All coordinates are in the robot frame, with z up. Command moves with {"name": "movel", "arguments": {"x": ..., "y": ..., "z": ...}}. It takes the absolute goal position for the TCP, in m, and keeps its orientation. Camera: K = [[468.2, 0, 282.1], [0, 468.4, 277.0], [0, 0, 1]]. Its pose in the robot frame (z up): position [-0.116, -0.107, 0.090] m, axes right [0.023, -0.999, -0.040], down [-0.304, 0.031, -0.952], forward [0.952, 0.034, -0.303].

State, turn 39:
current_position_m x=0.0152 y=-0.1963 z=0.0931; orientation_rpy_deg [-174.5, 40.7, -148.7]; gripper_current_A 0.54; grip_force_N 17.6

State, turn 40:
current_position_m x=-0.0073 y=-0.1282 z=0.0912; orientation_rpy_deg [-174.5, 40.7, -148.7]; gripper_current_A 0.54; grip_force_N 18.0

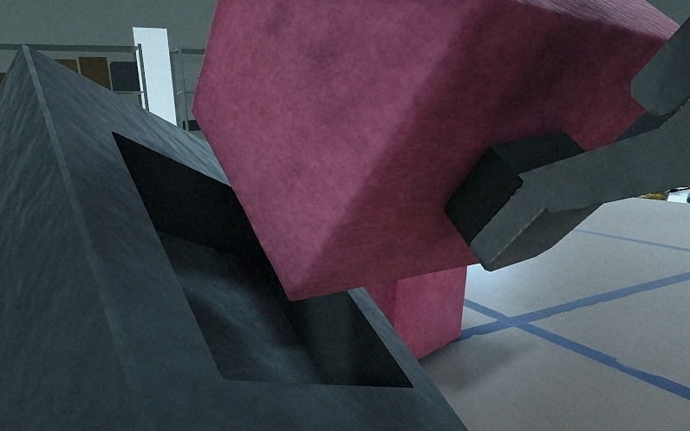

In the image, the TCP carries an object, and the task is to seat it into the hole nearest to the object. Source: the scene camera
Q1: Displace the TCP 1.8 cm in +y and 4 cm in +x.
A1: {"name": "movel", "arguments": {"x": 0.0327, "y": -0.1102, "z": 0.0912}}
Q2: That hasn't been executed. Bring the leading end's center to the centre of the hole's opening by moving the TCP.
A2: {"name": "movel", "arguments": {"x": -0.0272, "y": -0.1119, "z": 0.0770}}
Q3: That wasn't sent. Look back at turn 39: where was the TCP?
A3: x=0.0152 y=-0.1963 z=0.0931
